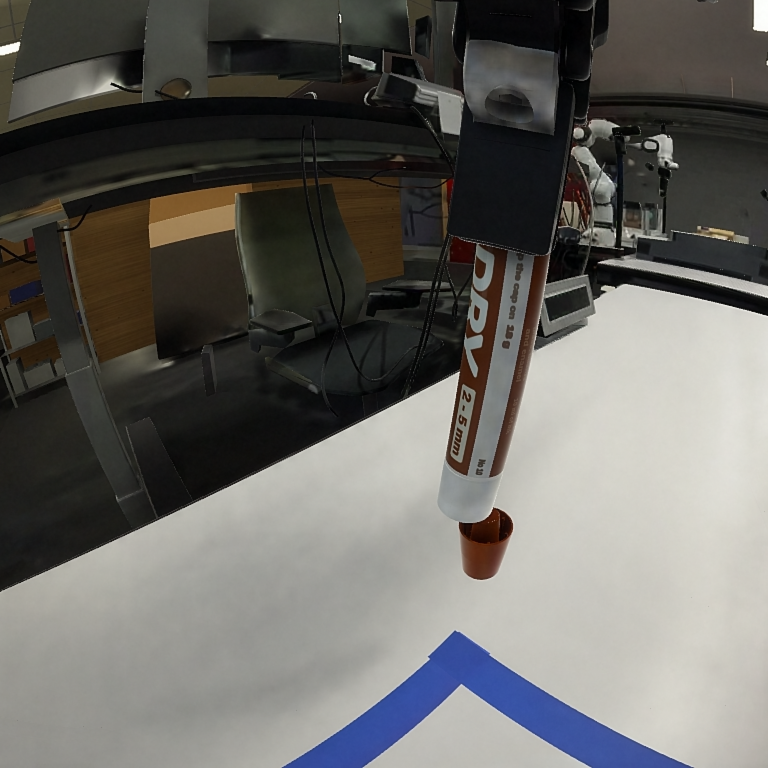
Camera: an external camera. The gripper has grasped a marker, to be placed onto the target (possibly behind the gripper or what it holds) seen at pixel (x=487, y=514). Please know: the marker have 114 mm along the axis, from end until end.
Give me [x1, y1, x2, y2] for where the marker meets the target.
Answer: [370, 420, 540, 590]
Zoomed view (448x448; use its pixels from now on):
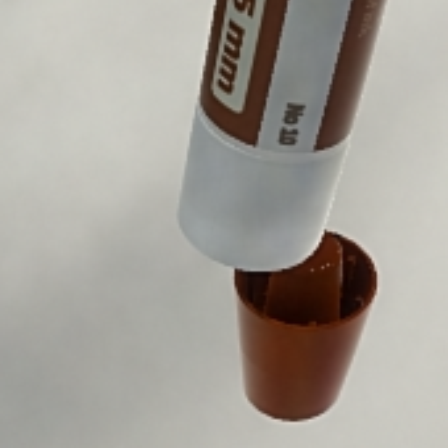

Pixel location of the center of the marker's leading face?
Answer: [249, 220]

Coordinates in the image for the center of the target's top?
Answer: [309, 247]

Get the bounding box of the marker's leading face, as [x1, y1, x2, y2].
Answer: [175, 173, 321, 272]

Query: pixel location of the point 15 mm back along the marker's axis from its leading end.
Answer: [273, 120]

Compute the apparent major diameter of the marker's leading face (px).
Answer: 147

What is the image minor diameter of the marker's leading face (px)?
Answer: 96

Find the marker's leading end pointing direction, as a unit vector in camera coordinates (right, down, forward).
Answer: [-0.07, 0.91, 0.42]

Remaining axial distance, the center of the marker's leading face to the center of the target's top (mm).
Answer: 9.2 mm

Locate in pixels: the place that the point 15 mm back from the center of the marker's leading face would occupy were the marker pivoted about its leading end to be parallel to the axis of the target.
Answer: [254, 121]

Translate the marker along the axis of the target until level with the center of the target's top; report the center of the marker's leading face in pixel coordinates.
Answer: [246, 274]

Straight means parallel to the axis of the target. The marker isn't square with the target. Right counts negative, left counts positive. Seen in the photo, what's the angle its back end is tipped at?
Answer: -8°

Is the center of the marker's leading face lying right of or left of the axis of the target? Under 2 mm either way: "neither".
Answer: Left

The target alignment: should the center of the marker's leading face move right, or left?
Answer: Right

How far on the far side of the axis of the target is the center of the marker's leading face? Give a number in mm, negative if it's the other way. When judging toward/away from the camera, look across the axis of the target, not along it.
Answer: -5.5

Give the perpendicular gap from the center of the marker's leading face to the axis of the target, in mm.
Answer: 9.5
